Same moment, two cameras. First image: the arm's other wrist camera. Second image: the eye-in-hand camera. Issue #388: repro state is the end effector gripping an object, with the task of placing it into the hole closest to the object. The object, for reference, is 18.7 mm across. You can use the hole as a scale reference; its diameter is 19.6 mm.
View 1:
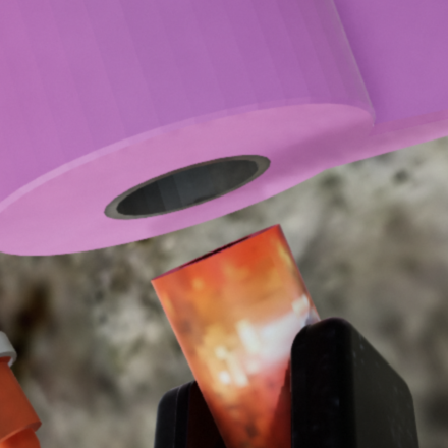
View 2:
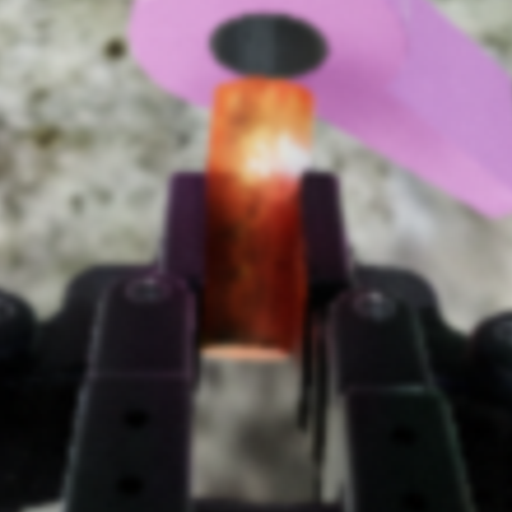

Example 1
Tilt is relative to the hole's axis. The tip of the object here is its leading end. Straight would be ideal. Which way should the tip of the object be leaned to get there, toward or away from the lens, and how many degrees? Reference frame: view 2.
Away from the lens, 12°
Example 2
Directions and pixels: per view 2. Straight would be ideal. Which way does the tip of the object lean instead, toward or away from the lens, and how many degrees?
Toward the lens, 12°
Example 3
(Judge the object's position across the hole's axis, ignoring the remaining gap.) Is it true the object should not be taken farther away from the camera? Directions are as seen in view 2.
Yes
